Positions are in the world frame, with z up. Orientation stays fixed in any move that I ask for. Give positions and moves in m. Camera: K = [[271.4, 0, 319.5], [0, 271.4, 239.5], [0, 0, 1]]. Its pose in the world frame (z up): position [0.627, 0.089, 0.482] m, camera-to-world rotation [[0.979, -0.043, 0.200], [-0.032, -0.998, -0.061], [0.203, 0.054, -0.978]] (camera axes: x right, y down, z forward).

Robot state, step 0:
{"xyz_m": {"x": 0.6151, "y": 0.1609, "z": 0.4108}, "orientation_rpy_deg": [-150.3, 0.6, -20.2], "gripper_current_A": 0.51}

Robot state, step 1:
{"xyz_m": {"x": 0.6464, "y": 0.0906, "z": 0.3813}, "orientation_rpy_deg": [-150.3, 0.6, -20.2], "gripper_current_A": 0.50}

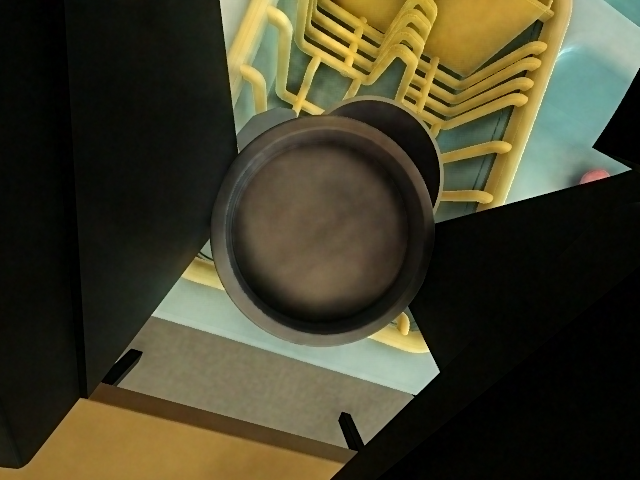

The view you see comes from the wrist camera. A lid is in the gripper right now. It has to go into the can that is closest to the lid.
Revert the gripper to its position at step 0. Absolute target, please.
{"x": 0.6151, "y": 0.1609, "z": 0.4108}
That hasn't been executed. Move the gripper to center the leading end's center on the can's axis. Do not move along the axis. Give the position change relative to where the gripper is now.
{"x": 0.0245, "y": 0.0210, "z": 0.0000}
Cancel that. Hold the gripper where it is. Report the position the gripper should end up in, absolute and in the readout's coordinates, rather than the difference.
{"x": 0.6464, "y": 0.0906, "z": 0.3813}
